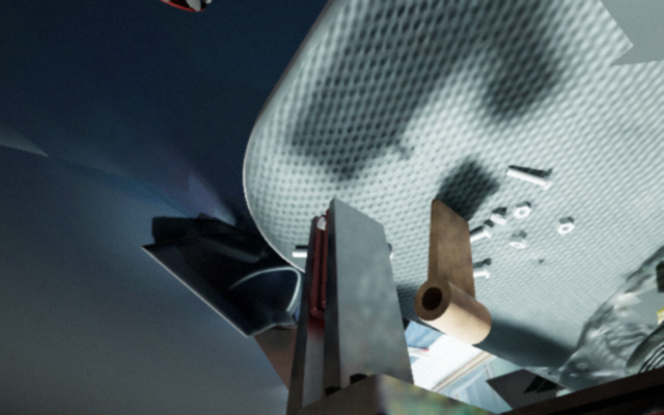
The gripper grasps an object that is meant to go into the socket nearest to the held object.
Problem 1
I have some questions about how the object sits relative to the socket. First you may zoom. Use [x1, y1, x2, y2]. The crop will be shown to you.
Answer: [370, 220, 480, 330]
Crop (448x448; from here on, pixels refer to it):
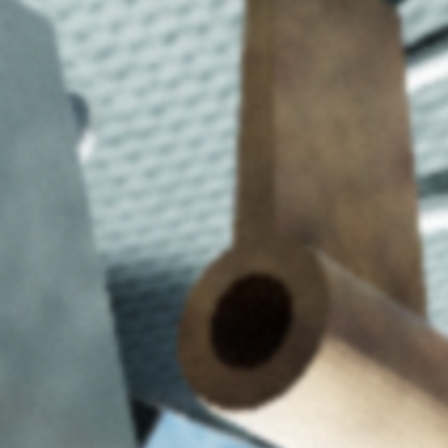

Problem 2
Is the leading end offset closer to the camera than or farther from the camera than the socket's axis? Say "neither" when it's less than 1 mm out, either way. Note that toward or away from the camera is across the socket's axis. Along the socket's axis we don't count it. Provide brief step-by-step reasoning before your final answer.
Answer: Leading end at (79, 137), socket at (249, 320)
Gap along the axis ≈ 21.8 mm
Pushed straight in, it lands at (222, 228)
Its miss has a component of 71.2 px farther from the camera
Scale that way ≈ 7.05 px/mm
Offset = 71.2 / 7.05 = 10.1 mm
=> farther

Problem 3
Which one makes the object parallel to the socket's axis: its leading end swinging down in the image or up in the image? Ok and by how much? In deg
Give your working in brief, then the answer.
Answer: Leading end at (79, 137)
10 mm back along its center line: (6, 103)
If it were straight, that would be at (8, 91)
The difference has a component of 11.5 px down in the image
At about 10.2 px/mm, that's 11.5 / 10.2 = 1.1 mm
Its rear end leans asin(1.1 / 10) = 6° that way, so its leading end points up in the image
=> down, 6°
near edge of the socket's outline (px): (283, 342)
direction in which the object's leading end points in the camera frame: [0.80, 0.39, 0.46]
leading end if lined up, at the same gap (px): (98, 229)
